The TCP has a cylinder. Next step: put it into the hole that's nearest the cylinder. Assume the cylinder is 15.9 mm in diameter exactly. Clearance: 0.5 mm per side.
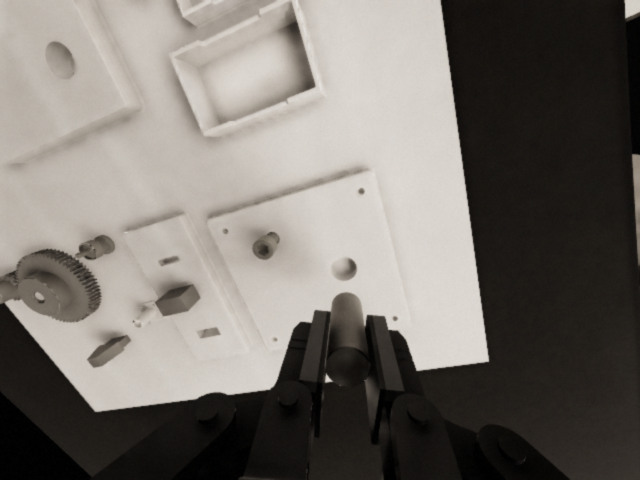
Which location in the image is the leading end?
[346, 305]

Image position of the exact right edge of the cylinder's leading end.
[361, 307]

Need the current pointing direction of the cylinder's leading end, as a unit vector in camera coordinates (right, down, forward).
[0.09, -0.19, 0.98]

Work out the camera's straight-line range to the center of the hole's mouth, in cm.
17.0 cm

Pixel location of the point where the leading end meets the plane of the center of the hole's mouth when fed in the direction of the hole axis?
[348, 275]

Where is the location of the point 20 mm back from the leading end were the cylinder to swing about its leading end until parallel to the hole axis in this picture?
[345, 331]

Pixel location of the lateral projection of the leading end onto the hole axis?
[340, 298]

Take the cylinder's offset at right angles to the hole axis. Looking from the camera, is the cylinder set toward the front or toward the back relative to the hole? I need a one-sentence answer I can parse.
It is set toward the back.

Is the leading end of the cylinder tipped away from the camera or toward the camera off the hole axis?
away

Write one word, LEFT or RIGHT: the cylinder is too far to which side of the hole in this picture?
RIGHT

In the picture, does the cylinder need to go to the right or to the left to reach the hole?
It needs to go to the left.

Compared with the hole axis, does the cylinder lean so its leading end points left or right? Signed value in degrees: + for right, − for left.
-1
